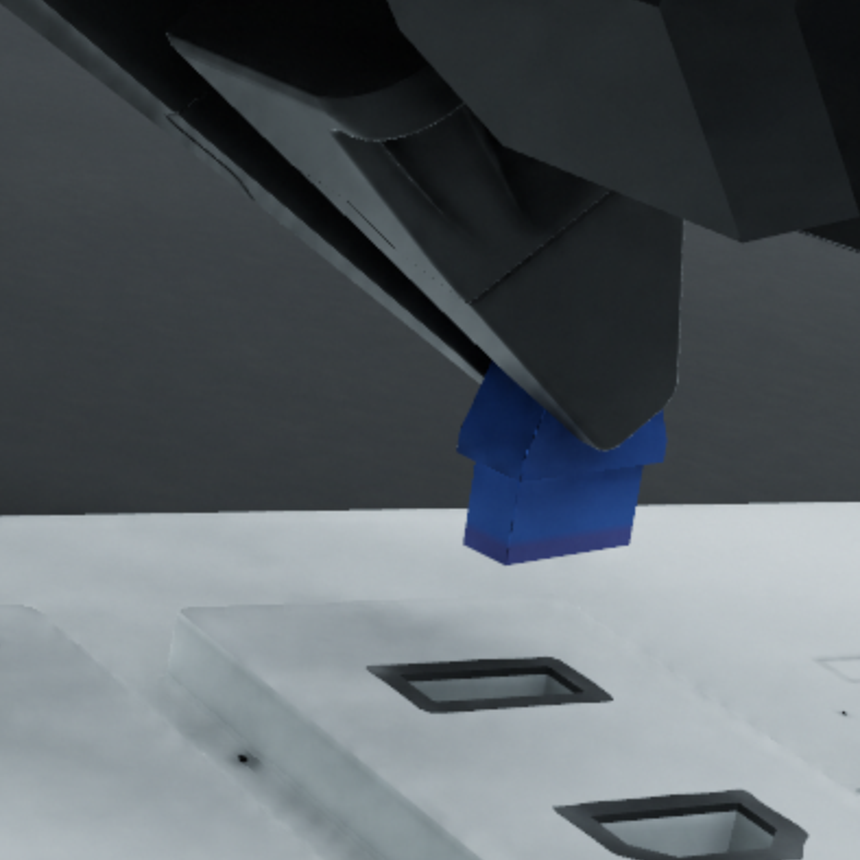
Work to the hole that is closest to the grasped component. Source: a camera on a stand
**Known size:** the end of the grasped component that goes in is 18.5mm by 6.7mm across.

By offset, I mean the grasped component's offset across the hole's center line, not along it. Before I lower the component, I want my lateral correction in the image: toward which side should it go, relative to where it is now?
The left.
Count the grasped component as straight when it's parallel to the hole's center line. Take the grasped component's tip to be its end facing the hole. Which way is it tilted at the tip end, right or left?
right
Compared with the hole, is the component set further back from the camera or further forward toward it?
Further back
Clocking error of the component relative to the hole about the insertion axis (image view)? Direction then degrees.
CCW 11 deg
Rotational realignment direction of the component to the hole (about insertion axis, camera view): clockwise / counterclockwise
clockwise
